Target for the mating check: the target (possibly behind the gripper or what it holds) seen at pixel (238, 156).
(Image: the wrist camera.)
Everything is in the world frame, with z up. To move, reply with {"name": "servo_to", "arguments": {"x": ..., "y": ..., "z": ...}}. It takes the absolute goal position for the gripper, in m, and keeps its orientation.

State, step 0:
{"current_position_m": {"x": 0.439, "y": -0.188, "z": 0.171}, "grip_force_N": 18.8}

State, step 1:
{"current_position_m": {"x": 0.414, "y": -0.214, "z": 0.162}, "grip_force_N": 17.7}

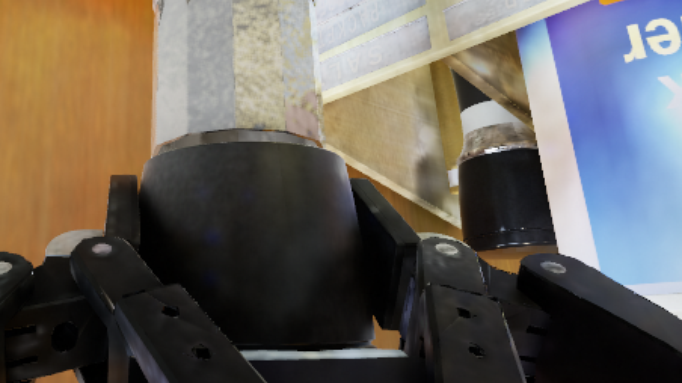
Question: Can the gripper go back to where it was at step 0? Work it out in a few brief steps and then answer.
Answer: Now at {"x": 0.414, "y": -0.214, "z": 0.162}
Move by {"x": 0.025, "y": 0.026, "z": 0.009}
x: 0.414 + 0.025 = 0.439
y: -0.214 + 0.026 = -0.188
z: 0.162 + 0.009 = 0.171
Answer: {"name": "servo_to", "arguments": {"x": 0.439, "y": -0.188, "z": 0.171}}

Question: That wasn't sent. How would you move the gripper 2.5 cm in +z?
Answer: {"name": "servo_to", "arguments": {"x": 0.414, "y": -0.214, "z": 0.187}}
